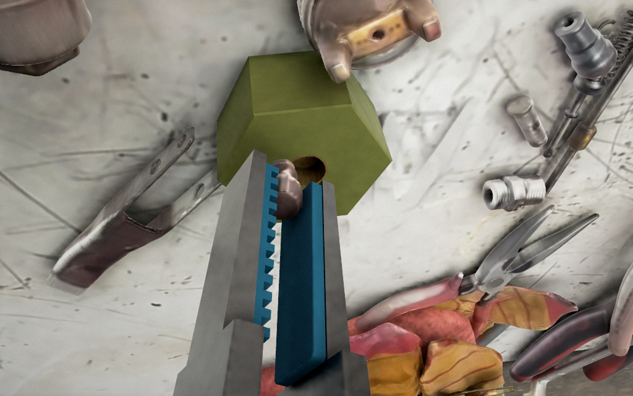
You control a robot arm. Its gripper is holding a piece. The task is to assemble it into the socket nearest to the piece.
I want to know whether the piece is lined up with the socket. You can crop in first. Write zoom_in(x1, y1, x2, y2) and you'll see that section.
zoom_in(160, 20, 370, 230)
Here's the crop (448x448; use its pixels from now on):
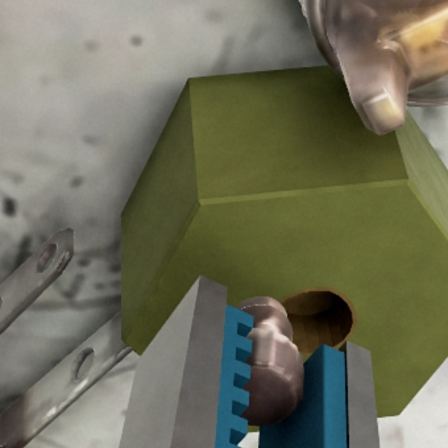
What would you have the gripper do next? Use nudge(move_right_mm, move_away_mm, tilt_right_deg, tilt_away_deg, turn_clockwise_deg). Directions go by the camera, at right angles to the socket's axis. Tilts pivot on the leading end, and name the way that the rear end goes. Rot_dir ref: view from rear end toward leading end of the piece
nudge(6.8, 17.2, 7, 0, 0)
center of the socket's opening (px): (311, 322)
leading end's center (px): (260, 315)
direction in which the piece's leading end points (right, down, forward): [-0.01, -0.74, 0.67]
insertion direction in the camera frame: [-0.13, -0.73, 0.67]
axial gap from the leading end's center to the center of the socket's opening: 14.7 mm
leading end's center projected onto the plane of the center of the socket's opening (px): (250, 241)
